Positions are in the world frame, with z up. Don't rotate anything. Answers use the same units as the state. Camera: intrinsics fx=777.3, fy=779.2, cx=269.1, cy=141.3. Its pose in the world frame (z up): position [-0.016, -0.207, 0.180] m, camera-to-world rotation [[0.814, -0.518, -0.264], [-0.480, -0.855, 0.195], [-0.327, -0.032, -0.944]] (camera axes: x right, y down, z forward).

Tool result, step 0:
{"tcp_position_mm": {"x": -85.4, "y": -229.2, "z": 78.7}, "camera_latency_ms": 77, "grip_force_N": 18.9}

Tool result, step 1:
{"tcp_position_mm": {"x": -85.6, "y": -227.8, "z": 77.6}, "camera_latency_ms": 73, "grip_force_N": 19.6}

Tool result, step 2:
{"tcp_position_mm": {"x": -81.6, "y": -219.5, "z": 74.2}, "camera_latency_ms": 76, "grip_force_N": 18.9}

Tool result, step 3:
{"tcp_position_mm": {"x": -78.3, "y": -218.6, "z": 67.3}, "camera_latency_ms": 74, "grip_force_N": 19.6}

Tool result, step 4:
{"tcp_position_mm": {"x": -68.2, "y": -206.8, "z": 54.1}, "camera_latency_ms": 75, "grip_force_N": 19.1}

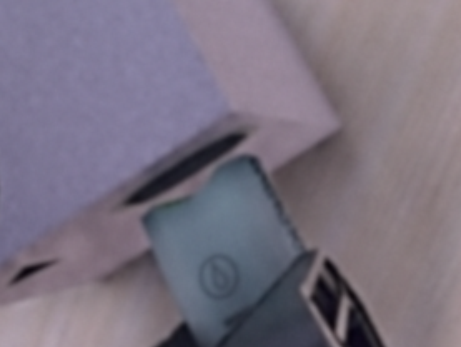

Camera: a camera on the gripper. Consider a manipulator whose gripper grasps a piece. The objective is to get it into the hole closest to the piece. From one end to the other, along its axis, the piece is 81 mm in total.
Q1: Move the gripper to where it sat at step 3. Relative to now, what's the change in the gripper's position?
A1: {"x": -10.1, "y": -11.8, "z": 13.2}
